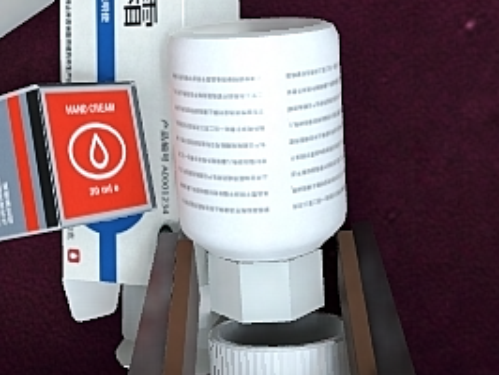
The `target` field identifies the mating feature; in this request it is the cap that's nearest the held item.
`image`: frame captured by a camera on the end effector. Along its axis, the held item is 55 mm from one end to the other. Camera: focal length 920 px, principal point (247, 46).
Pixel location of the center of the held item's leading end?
(267, 299)
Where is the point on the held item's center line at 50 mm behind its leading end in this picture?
(253, 52)
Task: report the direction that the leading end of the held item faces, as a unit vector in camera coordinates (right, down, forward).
[0.06, 0.99, 0.11]
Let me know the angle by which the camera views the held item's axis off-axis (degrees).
68 degrees
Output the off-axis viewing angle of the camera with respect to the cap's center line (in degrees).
76 degrees
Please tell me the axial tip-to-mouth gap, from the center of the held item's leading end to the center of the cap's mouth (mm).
5 mm
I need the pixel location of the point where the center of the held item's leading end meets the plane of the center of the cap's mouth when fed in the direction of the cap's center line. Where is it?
(269, 326)
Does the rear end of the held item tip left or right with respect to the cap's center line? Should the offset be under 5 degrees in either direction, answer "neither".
neither
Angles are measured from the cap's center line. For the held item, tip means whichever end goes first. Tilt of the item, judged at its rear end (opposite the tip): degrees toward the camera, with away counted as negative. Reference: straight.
9°
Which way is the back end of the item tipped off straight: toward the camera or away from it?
The back end is tipped toward the camera.
